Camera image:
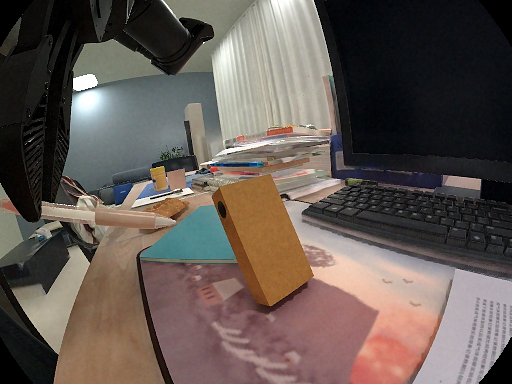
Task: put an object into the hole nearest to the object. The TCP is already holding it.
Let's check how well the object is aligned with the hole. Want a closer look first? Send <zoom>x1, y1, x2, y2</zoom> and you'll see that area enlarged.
<zoom>110, 170, 260, 320</zoom>
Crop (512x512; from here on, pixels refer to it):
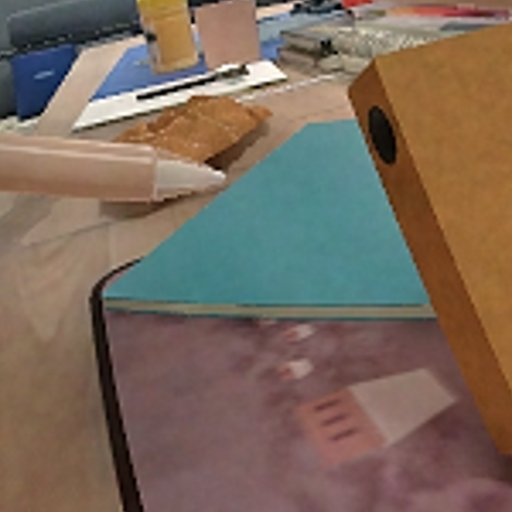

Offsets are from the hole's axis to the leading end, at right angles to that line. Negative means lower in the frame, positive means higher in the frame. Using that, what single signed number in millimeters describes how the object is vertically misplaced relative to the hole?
+1.6 mm

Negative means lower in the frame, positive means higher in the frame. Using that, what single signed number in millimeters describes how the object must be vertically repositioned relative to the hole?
-1.6 mm

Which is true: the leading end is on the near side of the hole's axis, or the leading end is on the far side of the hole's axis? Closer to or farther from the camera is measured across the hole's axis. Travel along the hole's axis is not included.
near side

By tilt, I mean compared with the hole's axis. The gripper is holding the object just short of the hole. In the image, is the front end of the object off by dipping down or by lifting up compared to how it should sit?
down

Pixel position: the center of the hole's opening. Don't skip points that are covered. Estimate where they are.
(382, 136)

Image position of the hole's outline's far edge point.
(372, 139)

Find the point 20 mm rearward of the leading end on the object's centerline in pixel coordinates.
(118, 171)

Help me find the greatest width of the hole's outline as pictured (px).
55

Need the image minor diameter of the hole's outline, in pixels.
21

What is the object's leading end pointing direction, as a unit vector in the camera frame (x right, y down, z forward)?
[0.83, 0.09, 0.54]

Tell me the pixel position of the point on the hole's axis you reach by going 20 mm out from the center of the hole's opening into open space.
(294, 164)

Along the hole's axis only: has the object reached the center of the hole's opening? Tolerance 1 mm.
no

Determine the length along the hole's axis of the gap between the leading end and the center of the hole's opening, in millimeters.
35.2

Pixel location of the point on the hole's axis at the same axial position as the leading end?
(223, 186)

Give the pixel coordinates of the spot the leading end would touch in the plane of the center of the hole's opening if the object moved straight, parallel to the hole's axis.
(389, 125)
